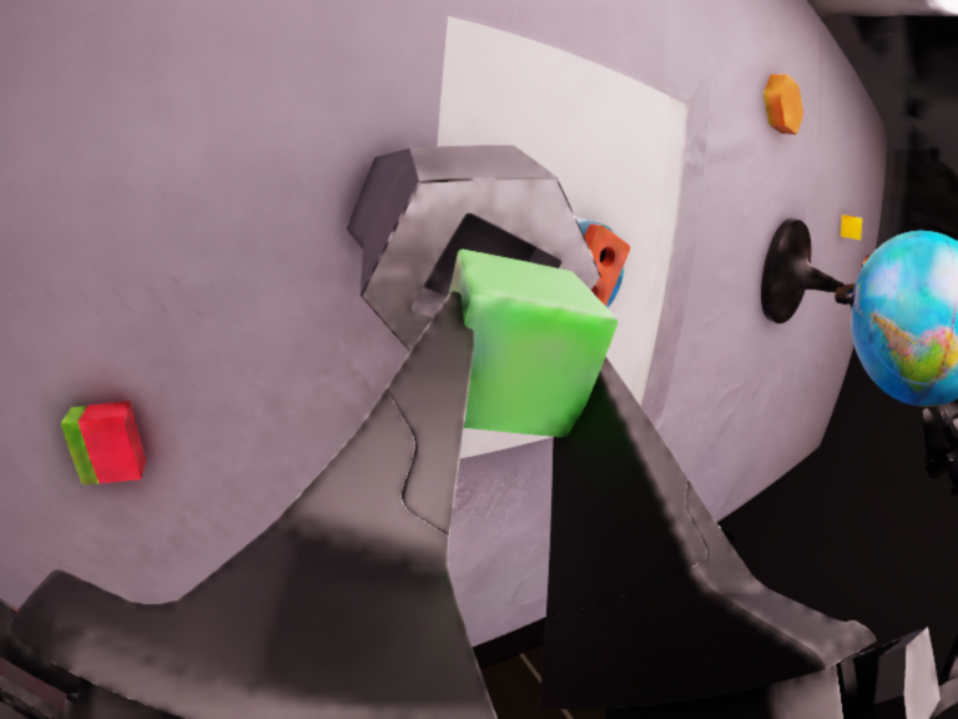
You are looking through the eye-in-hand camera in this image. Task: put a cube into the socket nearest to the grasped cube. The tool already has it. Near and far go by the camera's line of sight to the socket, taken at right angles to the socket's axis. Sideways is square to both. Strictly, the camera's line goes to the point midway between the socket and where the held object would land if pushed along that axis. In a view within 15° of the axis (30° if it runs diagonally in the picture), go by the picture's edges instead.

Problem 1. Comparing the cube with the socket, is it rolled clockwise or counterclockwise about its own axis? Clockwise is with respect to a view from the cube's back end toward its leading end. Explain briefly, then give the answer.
Across its leading end, its midline runs from (445, 304) to (557, 323)
Matched to the socket, that would run from (451, 289) to (550, 337)
So it's rolled about 17° counterclockwise
Answer: counterclockwise
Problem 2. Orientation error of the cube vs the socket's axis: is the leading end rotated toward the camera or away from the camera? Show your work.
If it were straight, the cube would be seen about 36° from end-on
It's seen about 26° from end-on
Its back end leans 36 - 26 = 10° toward the camera, so its leading end points away from the camera
Answer: away
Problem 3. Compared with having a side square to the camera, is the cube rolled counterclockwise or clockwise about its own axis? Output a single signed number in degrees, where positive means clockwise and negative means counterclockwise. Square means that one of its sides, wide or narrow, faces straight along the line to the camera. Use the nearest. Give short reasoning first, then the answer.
Across its leading end, its midline runs from (445, 304) to (557, 323)
Square to the camera, that would run from (449, 337) to (557, 291)
So it's rolled about 36° clockwise
Answer: 36
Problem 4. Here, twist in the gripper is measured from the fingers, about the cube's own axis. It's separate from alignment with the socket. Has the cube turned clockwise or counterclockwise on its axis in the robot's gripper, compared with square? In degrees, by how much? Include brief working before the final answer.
Across its leading end, its midline runs from (445, 304) to (557, 323)
Square in the fingers, that would run from (449, 292) to (552, 334)
So it's rolled about 13° counterclockwise
Answer: counterclockwise, 13°
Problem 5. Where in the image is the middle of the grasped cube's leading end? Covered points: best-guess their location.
(503, 314)
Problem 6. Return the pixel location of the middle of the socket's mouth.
(487, 284)
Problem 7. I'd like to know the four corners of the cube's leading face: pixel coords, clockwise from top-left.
(458, 247), (573, 271), (541, 371), (434, 356)
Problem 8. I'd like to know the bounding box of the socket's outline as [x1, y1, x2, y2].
[410, 211, 563, 345]
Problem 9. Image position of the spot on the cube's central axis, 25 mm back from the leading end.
(526, 369)
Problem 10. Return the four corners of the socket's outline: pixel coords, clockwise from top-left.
(466, 211), (563, 261), (504, 345), (410, 309)
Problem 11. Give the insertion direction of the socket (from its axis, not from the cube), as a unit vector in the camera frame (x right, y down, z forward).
[-0.20, -0.61, 0.76]
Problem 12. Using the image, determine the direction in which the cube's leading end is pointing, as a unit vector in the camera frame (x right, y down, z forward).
[-0.12, -0.49, 0.86]
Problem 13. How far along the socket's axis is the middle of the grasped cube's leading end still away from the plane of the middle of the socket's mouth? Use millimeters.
14.9 mm
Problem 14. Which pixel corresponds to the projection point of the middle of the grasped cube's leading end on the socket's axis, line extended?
(501, 315)
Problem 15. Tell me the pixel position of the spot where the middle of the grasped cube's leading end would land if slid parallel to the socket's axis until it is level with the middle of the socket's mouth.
(489, 283)
